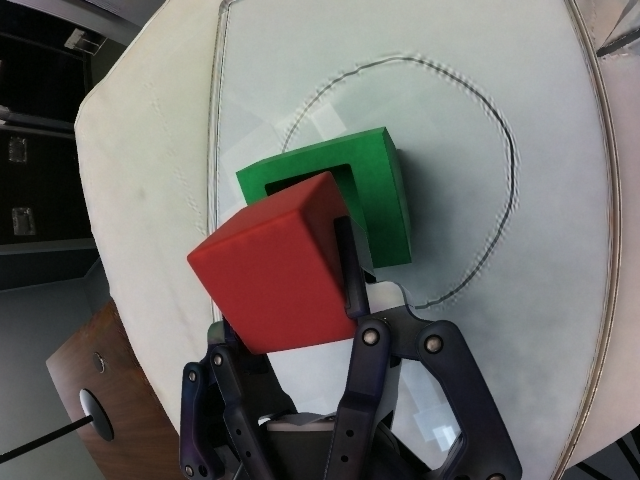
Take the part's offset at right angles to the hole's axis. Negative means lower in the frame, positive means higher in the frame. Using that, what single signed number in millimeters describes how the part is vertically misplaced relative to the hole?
+2 mm
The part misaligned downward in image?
No
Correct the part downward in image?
Yes
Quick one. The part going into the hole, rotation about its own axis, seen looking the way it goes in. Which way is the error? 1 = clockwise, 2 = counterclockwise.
2
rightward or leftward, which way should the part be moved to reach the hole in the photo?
leftward
